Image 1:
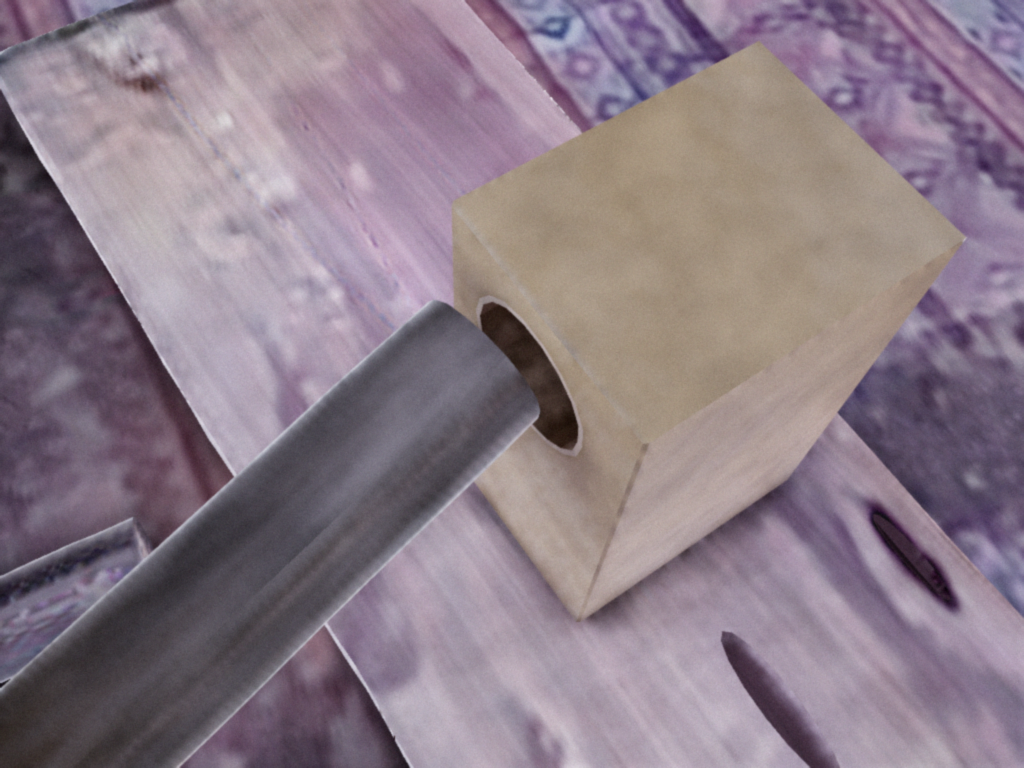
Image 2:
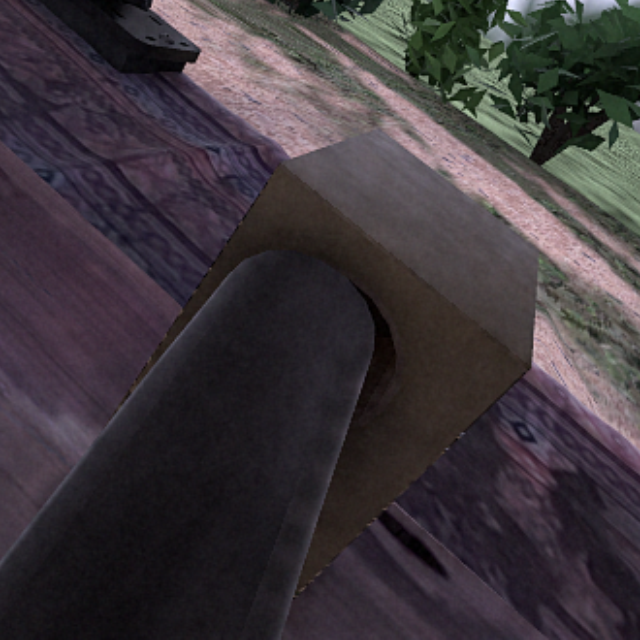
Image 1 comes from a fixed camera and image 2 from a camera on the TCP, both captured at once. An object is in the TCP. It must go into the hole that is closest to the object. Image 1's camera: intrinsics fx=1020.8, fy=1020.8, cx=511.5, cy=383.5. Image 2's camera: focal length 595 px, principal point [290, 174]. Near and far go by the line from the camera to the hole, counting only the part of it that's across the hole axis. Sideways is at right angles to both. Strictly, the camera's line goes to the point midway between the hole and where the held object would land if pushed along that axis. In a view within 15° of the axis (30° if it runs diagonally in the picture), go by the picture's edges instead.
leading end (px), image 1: [483, 360]
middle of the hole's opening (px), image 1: [527, 376]
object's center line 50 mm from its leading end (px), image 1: [216, 610]
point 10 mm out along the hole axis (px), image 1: [471, 410]
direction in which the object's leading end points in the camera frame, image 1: [0.70, -0.67, 0.23]
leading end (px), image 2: [294, 321]
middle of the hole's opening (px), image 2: [314, 345]
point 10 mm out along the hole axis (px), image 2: [288, 376]
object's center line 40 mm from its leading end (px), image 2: [146, 601]
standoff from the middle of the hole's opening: 5.2 mm
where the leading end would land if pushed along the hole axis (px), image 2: [308, 308]
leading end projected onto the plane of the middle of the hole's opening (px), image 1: [512, 342]
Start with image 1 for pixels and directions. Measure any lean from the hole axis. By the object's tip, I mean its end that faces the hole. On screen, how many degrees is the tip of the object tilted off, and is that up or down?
13°, up
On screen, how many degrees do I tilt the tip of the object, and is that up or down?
13°, down
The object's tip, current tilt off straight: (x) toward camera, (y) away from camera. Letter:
x
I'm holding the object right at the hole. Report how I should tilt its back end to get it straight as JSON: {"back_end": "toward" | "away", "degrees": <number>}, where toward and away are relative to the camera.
{"back_end": "toward", "degrees": 3}
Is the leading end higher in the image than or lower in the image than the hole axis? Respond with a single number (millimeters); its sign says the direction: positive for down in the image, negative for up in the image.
-5.4
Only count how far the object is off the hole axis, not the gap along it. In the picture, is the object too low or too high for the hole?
It's too high in the picture.
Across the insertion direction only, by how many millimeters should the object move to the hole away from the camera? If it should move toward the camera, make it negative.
+2.1 mm
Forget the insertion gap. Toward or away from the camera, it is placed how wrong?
Too much toward the camera
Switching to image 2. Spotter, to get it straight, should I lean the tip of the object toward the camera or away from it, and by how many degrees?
Away from the camera, 7°
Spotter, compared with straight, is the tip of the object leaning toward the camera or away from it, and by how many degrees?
Toward the camera, 7°
